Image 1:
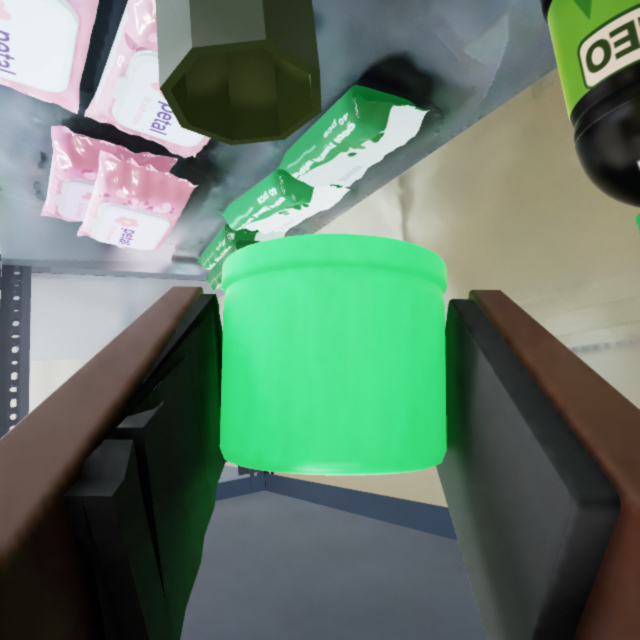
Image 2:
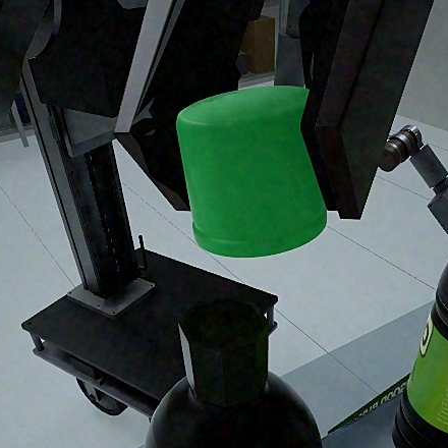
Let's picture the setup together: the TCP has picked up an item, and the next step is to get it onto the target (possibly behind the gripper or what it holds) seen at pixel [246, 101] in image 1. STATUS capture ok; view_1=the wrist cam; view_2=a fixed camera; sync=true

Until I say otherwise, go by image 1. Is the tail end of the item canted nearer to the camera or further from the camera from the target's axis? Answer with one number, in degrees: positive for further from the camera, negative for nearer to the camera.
-1
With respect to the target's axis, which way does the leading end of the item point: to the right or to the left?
right
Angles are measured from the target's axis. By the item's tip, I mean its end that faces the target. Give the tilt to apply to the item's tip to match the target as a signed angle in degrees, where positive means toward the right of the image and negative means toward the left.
-7°
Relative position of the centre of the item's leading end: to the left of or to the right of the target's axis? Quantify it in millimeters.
10.2 mm right
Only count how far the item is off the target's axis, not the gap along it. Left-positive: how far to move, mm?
10.2 mm
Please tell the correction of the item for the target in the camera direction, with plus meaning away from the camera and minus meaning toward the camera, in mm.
+2.3 mm
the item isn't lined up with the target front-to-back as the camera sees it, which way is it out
forward, toward the camera
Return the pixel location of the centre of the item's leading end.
(333, 272)
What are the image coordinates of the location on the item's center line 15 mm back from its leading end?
(332, 381)
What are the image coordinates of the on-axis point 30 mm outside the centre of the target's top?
(262, 291)
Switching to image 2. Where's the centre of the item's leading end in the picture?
(259, 226)
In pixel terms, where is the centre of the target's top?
(223, 322)
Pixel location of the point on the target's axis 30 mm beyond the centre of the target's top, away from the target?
(215, 218)
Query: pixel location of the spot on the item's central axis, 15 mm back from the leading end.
(252, 157)
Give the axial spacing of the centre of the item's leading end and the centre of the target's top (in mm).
28.9
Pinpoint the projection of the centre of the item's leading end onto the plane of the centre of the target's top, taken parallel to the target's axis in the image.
(260, 326)
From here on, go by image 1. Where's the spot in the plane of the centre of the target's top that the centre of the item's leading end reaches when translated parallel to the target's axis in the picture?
(312, 86)
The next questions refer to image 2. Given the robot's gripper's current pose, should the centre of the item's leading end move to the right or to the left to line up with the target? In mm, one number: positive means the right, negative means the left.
-10.1
